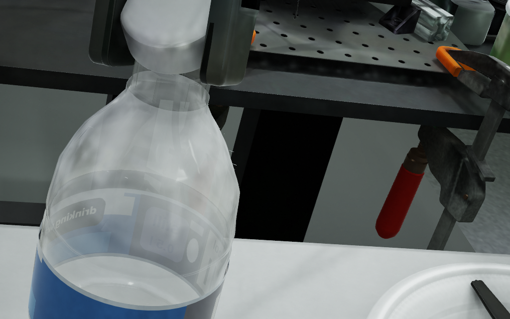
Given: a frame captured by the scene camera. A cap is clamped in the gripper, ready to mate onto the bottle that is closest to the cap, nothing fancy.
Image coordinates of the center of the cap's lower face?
(178, 36)
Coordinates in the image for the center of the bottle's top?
(174, 63)
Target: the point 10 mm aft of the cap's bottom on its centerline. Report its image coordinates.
(172, 12)
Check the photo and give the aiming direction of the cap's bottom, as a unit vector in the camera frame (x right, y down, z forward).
[0.09, 0.55, 0.83]
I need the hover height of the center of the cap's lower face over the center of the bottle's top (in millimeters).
9
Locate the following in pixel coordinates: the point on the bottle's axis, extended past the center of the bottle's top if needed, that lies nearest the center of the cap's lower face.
(179, 36)
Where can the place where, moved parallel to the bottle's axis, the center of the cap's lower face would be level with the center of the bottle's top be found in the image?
(172, 63)
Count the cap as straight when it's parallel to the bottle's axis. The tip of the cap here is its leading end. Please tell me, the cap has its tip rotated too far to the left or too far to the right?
Too far to the right.
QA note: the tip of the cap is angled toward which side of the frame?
Right
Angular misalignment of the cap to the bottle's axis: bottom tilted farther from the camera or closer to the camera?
Farther
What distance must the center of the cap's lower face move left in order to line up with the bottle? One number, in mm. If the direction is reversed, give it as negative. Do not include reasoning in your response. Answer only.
0
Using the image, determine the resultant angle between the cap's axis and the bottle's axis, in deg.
32
